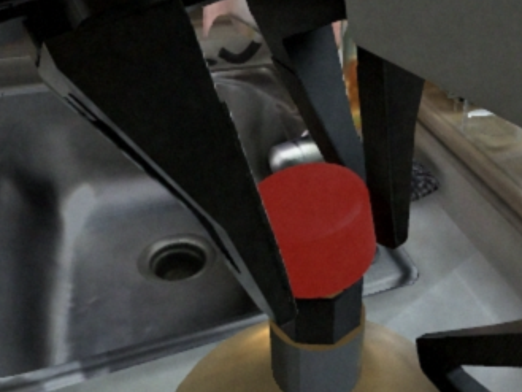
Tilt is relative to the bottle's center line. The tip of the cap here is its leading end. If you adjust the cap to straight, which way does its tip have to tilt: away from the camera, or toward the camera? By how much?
Toward the camera, 4 degrees
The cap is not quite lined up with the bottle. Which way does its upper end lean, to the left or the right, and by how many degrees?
To the left, 10°
